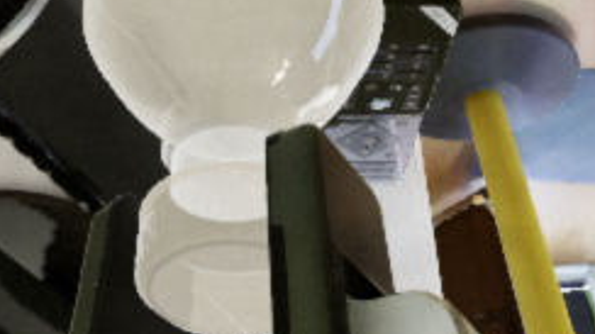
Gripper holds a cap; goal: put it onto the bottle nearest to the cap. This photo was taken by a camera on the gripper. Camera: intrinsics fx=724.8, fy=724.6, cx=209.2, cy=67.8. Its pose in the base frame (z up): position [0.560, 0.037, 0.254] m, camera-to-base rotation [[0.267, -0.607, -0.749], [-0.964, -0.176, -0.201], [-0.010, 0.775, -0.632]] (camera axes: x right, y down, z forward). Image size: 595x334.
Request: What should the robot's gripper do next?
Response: Tilt the cap's tail end 9.4° to the far side, pivoting on its leading end. Shift the cap 14.2 mm to the far side. Then guide it straight on.
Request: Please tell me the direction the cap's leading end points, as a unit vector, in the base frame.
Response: [-0.15, -0.07, -0.99]
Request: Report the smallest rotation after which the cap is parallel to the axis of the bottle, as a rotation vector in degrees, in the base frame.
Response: [4, -9, 0]
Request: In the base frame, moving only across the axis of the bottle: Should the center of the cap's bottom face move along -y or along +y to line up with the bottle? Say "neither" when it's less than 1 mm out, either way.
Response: -y
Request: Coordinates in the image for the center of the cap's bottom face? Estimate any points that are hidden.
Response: [234, 223]
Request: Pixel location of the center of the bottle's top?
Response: [232, 192]
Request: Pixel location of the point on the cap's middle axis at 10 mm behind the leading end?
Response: [233, 283]
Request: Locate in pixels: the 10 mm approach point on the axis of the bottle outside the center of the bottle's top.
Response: [233, 246]
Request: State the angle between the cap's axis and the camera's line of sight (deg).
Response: 53.5
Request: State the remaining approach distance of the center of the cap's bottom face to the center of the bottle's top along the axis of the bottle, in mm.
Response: 13.1 mm
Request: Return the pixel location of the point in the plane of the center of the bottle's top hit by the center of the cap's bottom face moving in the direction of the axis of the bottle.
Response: [233, 147]
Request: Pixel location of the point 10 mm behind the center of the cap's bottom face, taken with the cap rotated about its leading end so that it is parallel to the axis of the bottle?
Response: [235, 289]
